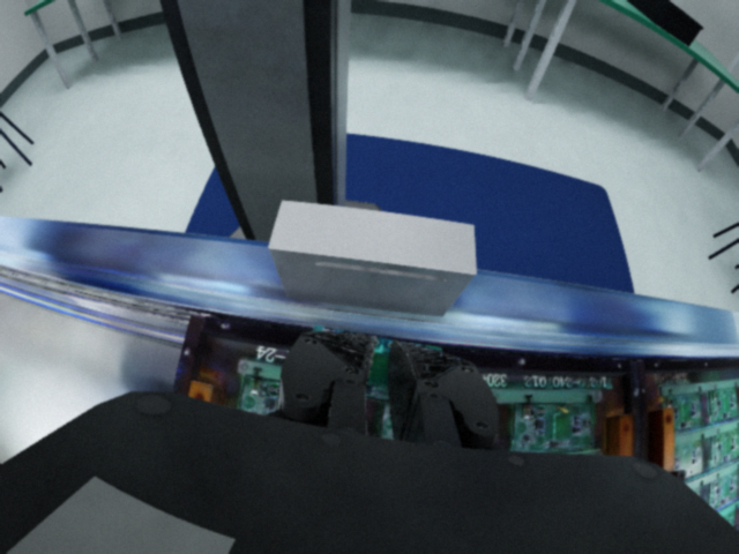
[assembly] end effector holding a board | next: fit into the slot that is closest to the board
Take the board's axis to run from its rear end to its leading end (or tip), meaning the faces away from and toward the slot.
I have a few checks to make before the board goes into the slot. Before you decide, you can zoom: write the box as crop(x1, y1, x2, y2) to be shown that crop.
crop(280, 210, 500, 430)
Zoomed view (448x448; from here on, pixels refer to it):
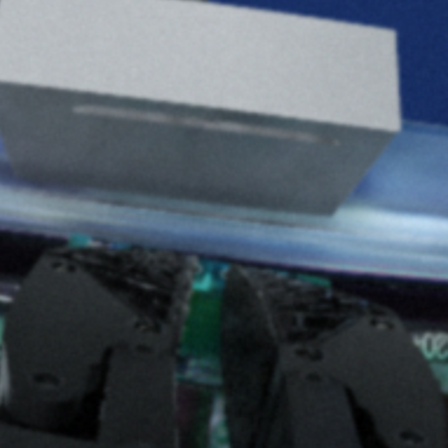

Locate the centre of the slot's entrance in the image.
(208, 123)

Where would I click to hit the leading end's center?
(200, 257)

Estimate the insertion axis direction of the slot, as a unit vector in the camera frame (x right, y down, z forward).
[0.11, -0.89, 0.44]

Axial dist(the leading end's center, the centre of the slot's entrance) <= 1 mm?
No

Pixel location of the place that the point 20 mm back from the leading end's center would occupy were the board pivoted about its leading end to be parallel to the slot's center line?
(192, 336)

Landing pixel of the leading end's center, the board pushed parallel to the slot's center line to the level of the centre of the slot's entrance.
(211, 149)

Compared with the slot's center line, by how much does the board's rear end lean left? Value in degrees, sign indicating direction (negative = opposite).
4

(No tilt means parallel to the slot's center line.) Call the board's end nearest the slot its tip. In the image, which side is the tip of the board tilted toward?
Right

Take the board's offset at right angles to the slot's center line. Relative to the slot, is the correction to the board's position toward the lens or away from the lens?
Toward the lens

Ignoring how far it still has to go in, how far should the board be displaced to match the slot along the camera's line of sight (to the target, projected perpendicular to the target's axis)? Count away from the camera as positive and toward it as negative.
-14.7 mm

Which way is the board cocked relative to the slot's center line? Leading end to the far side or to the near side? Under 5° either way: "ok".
ok
